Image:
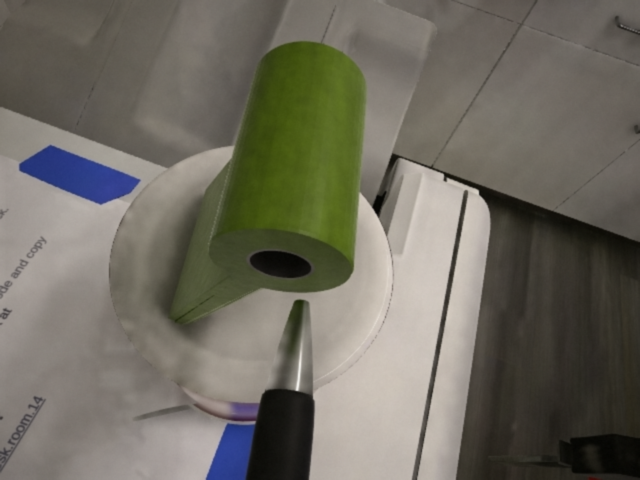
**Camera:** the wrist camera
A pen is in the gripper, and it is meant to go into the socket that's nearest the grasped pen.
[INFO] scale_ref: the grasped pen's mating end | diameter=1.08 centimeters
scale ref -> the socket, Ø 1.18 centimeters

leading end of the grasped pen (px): (301, 302)
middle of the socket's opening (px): (280, 265)
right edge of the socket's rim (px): (311, 269)
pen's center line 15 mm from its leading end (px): (291, 374)
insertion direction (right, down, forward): [0.11, -0.87, 0.48]
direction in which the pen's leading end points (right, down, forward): [0.10, -0.83, 0.54]
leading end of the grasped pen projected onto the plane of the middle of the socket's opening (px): (303, 290)
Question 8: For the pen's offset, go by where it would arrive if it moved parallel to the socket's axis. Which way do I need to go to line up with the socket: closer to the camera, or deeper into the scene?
Closer to the camera.
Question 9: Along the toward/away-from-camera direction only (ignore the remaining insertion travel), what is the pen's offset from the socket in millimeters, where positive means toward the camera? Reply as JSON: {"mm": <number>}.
{"mm": -11.2}
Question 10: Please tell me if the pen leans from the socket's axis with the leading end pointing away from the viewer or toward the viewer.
away
